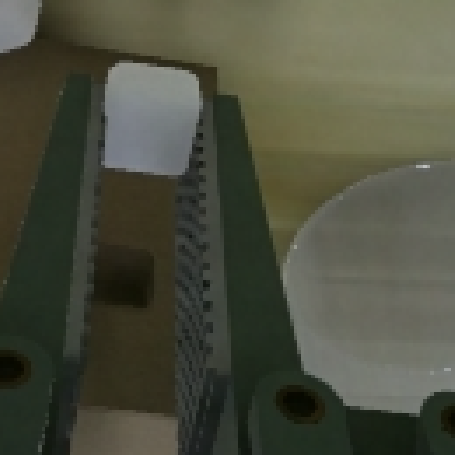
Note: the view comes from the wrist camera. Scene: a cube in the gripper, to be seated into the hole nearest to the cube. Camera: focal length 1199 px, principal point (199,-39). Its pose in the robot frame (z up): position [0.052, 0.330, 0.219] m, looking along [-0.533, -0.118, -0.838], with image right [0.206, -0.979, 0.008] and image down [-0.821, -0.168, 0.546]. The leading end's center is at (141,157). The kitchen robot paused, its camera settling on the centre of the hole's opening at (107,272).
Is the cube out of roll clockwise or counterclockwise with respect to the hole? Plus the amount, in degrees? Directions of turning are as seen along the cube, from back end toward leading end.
clockwise, 1°
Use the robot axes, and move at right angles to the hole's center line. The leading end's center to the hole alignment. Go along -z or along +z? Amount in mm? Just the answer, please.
+z, 7 mm
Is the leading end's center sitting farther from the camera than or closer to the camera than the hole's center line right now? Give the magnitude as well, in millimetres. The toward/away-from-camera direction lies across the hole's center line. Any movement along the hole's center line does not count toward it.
farther, 7 mm
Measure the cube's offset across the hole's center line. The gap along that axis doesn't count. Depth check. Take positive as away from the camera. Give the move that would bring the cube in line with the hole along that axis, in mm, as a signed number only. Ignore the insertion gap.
-7
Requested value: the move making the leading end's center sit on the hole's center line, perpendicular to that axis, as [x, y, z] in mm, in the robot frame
[0.0, 1.9, 6.9]
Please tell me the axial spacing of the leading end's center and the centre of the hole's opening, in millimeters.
23 mm
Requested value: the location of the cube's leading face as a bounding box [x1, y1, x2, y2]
[95, 132, 185, 183]
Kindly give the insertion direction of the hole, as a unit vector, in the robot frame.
[-1.00, 0.00, 0.00]
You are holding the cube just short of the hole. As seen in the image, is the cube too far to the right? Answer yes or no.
Yes
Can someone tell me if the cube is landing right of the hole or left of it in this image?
It's landing right of it.
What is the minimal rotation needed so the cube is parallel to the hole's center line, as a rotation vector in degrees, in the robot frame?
[0, -9, -1]
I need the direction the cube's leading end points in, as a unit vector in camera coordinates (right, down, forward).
[-0.18, 0.90, 0.39]
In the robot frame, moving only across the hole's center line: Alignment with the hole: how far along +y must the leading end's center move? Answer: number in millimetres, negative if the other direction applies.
+2
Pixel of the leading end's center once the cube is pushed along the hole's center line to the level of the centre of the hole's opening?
(119,245)
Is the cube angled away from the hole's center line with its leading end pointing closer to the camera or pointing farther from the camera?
closer
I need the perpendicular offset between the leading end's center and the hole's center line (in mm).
7 mm
